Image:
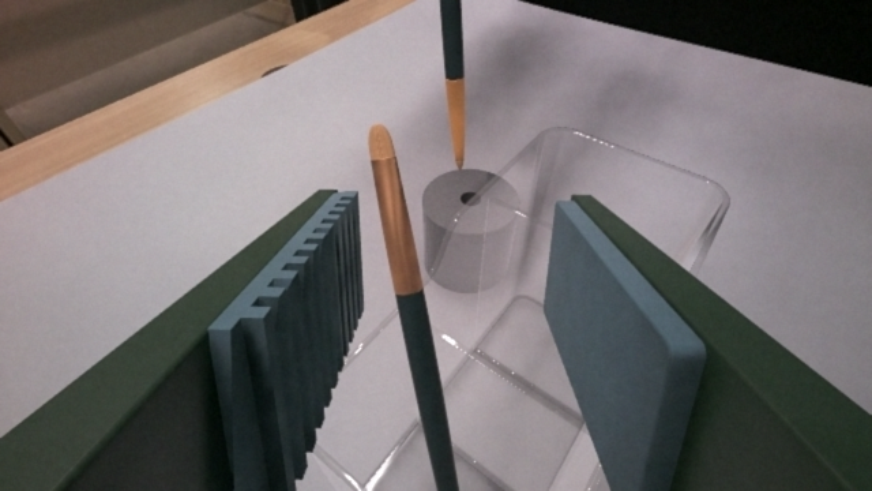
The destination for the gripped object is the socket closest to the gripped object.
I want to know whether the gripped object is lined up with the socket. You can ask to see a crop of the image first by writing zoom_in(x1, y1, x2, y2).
zoom_in(370, 100, 510, 240)
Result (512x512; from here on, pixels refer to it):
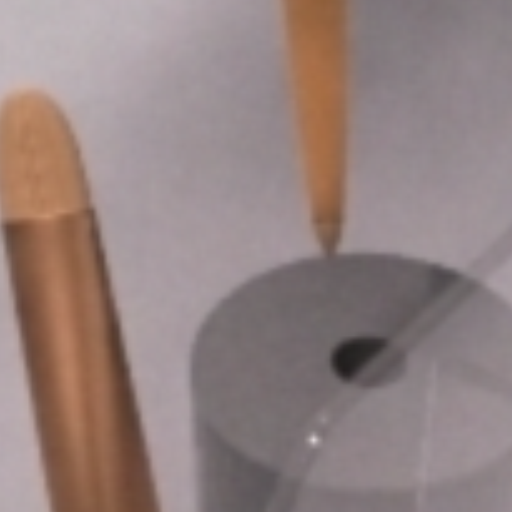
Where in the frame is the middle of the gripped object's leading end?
(330, 260)
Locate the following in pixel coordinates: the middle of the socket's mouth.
(369, 361)
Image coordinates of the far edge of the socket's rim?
(370, 336)
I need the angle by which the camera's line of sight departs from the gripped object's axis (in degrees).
58.4
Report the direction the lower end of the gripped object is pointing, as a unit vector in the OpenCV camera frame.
[0.09, 0.75, 0.65]
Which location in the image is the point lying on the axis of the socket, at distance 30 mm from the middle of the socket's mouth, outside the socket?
(384, 170)
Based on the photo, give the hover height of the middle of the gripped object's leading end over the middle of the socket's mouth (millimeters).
17.6
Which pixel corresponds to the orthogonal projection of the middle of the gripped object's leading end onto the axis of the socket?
(377, 254)
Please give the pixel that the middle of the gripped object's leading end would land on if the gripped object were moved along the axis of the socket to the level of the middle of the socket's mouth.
(324, 367)
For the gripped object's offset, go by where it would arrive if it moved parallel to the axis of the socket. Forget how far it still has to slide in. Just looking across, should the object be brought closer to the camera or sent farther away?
farther away
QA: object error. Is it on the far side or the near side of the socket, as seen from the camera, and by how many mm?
Near side, 1.7 mm
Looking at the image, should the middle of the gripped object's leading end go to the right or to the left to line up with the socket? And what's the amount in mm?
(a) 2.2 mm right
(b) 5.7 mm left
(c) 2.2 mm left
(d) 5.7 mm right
d
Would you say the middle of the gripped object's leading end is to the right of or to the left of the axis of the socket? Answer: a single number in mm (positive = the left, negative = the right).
5.7
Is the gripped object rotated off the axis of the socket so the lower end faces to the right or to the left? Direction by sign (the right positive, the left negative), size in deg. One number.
5.7
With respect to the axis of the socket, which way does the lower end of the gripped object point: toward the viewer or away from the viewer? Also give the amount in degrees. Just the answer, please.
6.3° toward
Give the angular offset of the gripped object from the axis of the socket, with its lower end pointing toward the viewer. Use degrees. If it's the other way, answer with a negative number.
6.3
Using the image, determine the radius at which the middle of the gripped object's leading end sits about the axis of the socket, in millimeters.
6.0
